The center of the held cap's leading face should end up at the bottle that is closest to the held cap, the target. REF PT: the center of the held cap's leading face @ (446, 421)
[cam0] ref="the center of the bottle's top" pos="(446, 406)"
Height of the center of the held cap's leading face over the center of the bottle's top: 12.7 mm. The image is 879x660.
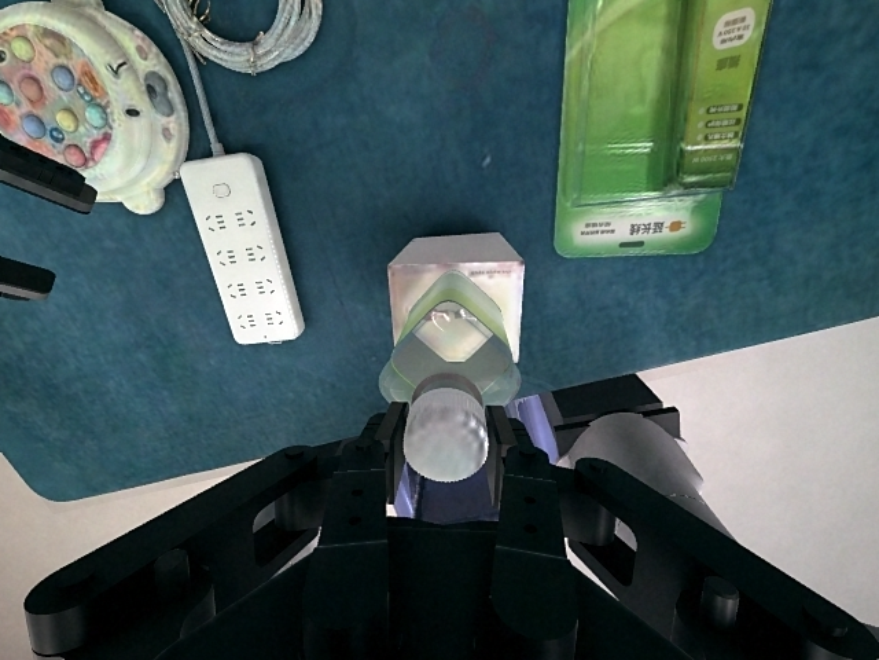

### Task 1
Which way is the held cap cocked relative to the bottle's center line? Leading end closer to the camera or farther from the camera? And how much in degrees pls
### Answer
closer, 1.6°
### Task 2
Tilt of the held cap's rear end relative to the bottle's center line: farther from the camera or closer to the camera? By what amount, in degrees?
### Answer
farther, 1.6°
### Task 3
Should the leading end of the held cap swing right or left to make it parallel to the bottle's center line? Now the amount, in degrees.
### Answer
right, 1.3°
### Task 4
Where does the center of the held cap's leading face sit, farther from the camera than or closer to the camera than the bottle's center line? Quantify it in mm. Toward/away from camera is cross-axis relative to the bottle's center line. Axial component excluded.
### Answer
closer, 0.5 mm
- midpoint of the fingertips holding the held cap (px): (445, 432)
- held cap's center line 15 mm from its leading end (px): (445, 445)
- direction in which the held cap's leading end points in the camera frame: [0.04, -0.36, 0.93]
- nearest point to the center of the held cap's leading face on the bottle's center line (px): (445, 422)
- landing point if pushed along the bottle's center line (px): (447, 405)
